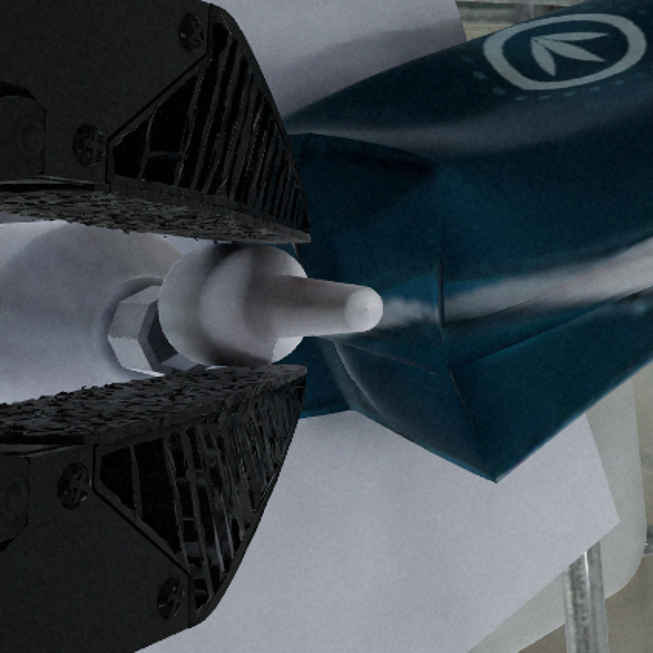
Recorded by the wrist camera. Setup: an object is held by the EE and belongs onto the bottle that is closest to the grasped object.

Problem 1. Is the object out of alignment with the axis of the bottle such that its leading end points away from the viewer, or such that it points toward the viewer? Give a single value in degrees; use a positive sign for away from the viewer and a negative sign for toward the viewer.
-1
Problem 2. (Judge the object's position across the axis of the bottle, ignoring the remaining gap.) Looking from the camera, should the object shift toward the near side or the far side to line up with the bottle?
Near side
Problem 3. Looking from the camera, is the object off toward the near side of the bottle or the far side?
Far side
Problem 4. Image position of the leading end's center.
x=215, y=304
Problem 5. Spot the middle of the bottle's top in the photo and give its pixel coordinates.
x=184, y=333
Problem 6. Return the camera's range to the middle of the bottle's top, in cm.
21.0 cm
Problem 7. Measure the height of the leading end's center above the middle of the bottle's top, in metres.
0.004
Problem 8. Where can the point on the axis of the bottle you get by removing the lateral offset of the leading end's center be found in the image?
x=194, y=334
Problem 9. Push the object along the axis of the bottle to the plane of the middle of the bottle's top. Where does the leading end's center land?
x=204, y=303
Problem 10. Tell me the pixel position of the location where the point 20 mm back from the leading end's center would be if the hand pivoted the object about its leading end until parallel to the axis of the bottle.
x=279, y=307
